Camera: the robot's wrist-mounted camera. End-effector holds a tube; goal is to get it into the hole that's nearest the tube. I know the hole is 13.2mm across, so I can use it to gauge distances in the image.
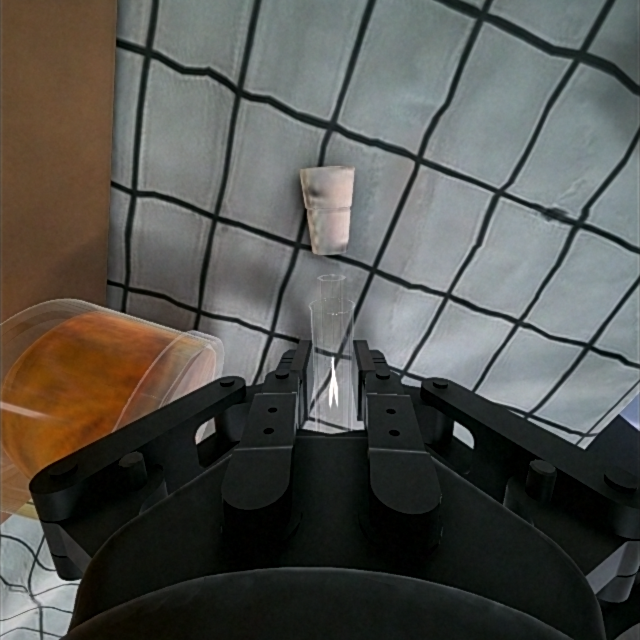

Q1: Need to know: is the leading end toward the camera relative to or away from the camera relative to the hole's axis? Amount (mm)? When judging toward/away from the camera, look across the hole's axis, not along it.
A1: Unclear from this view: probably between 5 mm toward and 5 mm away. I'd look again from closer, or from another side.
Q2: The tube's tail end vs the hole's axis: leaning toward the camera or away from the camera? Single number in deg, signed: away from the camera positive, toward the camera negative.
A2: -1.5
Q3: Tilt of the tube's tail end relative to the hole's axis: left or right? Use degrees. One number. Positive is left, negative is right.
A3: 1.2
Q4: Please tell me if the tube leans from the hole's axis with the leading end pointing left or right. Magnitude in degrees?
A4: Right, 1.2°
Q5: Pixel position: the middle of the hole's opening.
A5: [330, 251]
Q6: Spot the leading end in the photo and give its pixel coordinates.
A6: [331, 277]
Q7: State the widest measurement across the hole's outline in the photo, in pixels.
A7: 31 px
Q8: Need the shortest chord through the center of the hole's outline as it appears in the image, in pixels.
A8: 6 px
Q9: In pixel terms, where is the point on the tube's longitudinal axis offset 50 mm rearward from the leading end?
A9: [333, 377]
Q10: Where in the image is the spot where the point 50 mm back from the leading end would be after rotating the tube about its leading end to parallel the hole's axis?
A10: [335, 375]
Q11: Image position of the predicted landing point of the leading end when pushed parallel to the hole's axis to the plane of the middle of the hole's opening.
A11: [330, 251]
